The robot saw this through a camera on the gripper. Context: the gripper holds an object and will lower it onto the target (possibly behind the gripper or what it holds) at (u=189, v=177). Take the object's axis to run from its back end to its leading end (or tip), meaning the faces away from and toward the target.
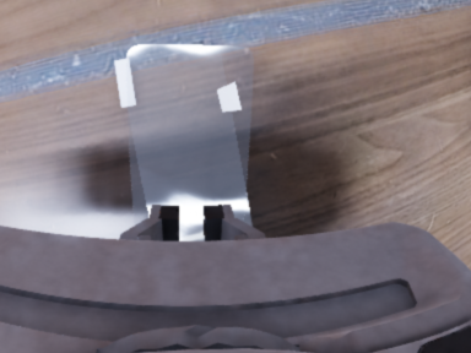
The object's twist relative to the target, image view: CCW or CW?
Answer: CW

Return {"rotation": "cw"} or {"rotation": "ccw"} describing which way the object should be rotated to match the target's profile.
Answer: {"rotation": "ccw"}

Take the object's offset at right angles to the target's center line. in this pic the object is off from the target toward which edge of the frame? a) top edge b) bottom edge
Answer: b

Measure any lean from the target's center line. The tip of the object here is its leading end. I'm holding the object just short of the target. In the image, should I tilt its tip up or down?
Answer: Down

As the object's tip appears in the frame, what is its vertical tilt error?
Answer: Tip tilted up
